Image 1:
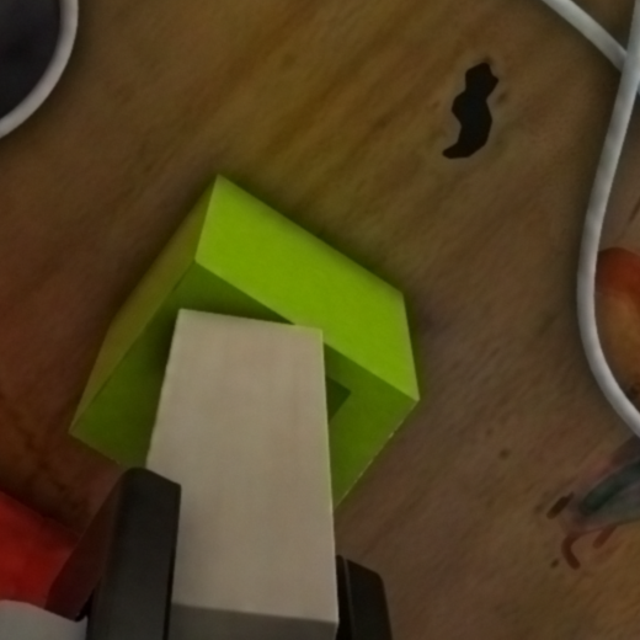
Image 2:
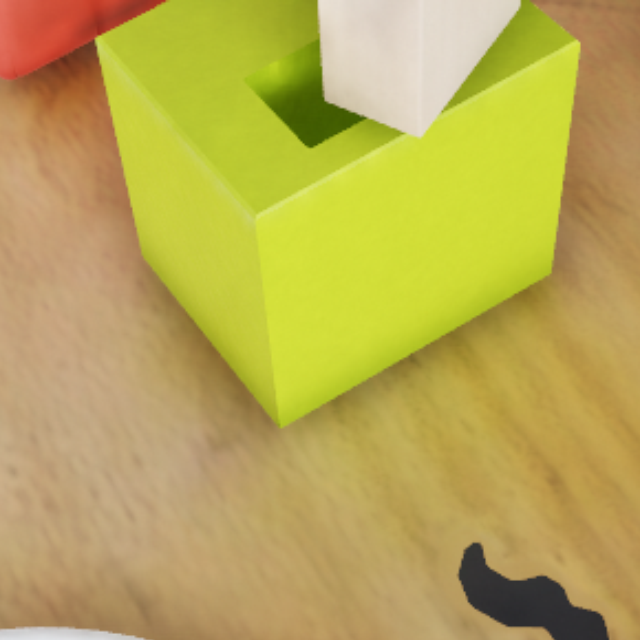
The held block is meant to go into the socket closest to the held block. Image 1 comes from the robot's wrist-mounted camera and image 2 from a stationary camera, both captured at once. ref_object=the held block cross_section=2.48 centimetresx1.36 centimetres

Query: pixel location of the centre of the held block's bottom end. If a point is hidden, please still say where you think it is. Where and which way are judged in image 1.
(244, 354)

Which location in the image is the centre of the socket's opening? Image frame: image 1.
(265, 386)

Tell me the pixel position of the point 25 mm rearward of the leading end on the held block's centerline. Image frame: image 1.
(238, 430)

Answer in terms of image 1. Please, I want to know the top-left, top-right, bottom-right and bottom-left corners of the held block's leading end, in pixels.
(179, 307), (322, 328), (308, 399), (166, 380)

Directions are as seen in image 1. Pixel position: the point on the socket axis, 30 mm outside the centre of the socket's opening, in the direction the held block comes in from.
(256, 485)

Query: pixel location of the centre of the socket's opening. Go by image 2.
(363, 66)

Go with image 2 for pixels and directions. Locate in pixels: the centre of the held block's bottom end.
(422, 54)

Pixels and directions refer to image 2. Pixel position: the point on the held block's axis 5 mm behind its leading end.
(422, 24)

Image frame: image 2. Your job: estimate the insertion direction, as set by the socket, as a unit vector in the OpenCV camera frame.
[0.16, 0.56, 0.81]

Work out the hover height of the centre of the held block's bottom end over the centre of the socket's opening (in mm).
0.5

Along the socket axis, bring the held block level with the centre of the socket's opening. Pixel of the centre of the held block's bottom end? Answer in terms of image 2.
(422, 57)

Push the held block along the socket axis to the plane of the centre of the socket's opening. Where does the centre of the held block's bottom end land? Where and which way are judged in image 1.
(244, 352)

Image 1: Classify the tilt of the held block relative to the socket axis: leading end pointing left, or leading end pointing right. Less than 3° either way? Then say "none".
none

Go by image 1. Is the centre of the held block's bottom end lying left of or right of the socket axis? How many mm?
4.2 mm left

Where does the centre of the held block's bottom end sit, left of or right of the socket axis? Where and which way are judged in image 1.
left

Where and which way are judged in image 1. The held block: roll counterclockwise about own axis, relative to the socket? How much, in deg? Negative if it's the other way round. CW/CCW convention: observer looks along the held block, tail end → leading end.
24

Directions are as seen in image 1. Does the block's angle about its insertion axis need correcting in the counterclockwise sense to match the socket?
No.

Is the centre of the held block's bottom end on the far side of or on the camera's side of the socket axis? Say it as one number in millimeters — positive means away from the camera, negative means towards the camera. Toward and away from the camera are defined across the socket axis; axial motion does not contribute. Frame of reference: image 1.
-6.0

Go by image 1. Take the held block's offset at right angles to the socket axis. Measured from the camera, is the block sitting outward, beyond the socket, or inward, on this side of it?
Inward

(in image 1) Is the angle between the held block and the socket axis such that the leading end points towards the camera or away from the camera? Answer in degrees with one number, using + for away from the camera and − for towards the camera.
0
